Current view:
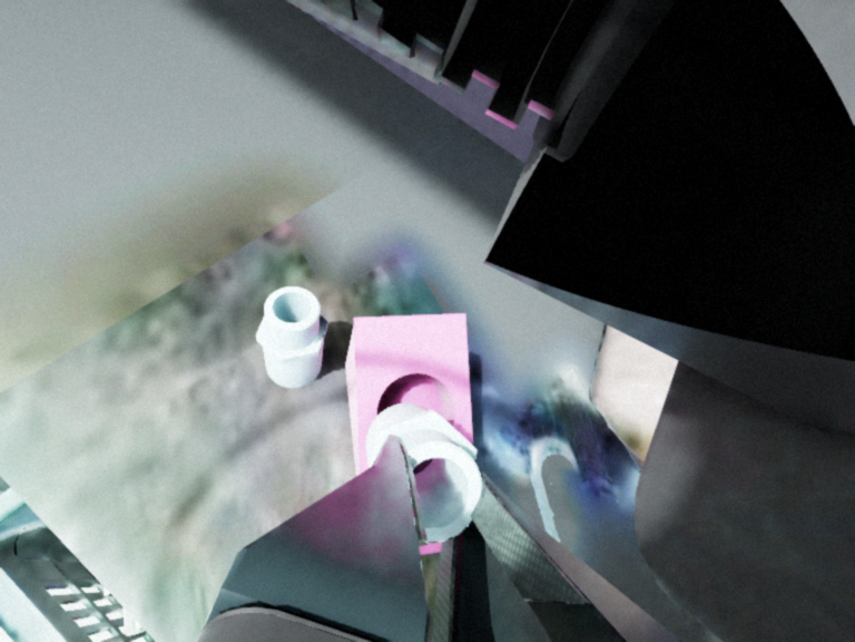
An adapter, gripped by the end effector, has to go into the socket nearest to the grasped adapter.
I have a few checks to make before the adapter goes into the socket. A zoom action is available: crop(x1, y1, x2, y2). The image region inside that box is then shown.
crop(290, 380, 510, 600)
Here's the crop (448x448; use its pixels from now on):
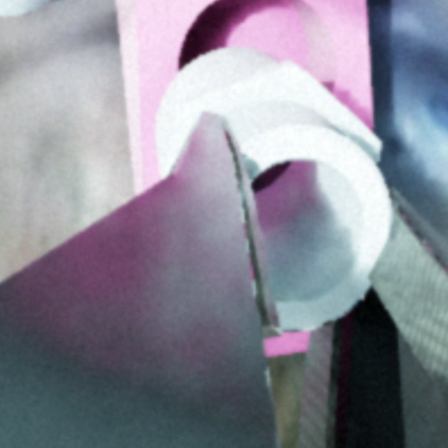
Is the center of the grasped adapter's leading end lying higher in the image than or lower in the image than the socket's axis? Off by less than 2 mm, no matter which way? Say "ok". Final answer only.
lower
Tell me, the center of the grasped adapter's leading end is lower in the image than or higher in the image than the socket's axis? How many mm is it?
11.1 mm lower
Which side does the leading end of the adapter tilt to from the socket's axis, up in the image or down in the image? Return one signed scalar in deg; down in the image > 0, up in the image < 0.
0
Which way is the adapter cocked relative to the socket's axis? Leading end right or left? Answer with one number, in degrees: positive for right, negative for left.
0
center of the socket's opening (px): (258,67)
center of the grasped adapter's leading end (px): (235,127)
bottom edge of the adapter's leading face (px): (235,209)
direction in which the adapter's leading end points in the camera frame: [-0.18, 0.08, 0.98]
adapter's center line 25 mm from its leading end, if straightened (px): (253,160)
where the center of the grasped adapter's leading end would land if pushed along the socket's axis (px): (234,125)
